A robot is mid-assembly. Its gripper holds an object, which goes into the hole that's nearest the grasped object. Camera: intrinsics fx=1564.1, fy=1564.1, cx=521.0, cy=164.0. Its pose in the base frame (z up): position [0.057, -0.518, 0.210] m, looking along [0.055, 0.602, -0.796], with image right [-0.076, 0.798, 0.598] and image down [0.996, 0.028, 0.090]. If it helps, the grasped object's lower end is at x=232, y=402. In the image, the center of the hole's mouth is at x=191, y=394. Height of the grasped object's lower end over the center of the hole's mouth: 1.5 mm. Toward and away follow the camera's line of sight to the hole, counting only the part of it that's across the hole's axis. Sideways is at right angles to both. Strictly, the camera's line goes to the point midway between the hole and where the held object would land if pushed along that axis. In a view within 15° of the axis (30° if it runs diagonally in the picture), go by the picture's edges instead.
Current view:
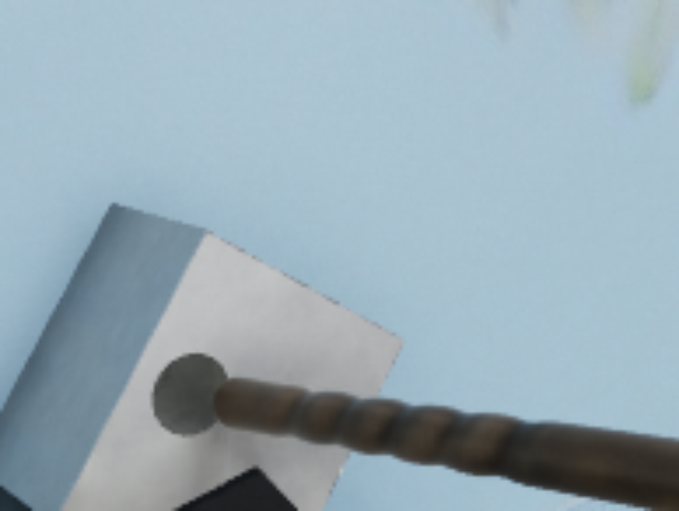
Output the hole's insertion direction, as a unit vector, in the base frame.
[0.00, 0.00, -1.00]
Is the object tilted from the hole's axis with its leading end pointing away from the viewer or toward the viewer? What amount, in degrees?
1° toward
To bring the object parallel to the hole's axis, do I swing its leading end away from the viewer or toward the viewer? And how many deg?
1° away
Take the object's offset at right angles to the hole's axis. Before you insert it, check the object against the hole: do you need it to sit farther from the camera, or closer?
Closer
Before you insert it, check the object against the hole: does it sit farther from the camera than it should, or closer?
Farther
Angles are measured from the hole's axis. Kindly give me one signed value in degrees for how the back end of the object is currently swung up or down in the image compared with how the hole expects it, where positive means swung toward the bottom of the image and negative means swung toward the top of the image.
-8°
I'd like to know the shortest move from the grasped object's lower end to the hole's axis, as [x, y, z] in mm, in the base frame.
[-1.2, -6.0, 0.0]
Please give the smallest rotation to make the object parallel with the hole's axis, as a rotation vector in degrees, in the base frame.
[5, 7, 0]
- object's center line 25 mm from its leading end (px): x=330, y=418
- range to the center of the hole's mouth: 23.5 cm
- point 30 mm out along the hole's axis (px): x=290, y=442
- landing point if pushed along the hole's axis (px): x=228, y=400
